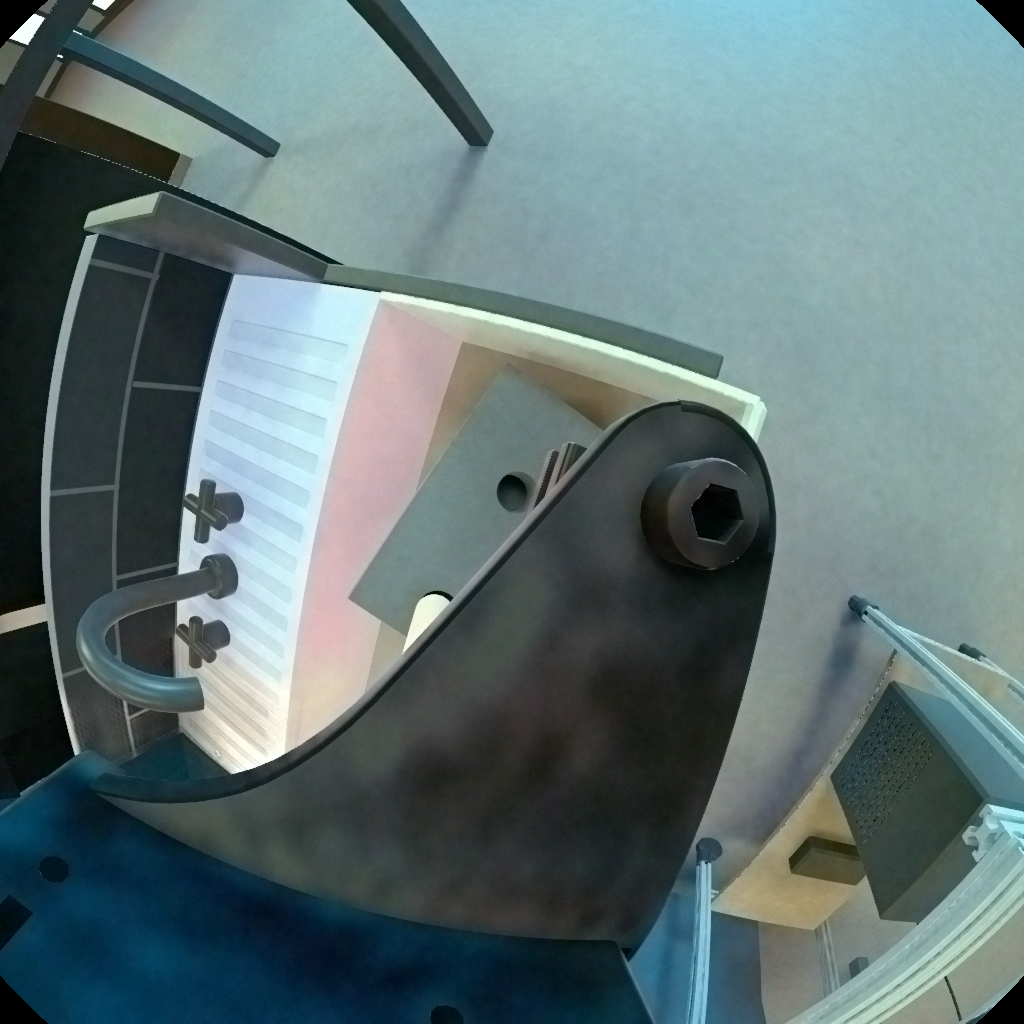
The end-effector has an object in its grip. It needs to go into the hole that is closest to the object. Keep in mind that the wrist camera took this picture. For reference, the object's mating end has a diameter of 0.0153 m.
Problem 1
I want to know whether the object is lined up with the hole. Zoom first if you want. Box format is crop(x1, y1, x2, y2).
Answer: crop(370, 540, 490, 660)
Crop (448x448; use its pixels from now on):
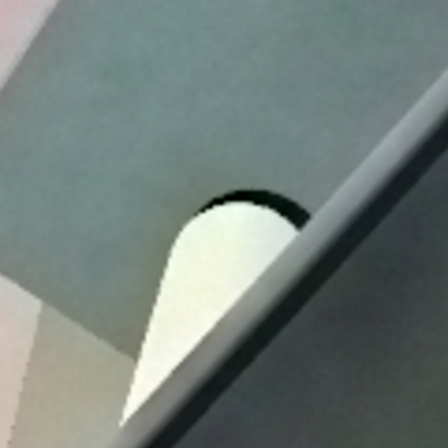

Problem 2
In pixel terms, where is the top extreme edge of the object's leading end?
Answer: (238, 202)

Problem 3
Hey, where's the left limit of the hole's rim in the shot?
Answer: (174, 265)

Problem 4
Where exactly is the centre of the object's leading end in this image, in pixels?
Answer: (239, 272)

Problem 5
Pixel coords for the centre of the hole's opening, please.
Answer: (252, 264)

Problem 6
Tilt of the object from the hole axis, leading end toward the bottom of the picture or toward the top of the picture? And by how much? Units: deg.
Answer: 1° down

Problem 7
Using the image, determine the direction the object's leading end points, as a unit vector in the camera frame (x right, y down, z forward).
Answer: [-0.14, -0.01, 0.99]

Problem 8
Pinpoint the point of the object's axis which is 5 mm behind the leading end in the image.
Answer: (238, 282)

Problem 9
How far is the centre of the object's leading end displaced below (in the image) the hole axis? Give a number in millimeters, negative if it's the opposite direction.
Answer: -4.7

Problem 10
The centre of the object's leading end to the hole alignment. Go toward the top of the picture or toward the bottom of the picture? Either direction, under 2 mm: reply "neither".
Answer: Down

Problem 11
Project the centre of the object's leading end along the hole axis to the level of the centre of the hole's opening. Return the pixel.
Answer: (241, 226)

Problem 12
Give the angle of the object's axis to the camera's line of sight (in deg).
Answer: 13

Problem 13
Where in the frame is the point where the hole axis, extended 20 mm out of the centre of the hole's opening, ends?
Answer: (251, 306)

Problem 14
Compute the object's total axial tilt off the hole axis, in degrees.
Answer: 1
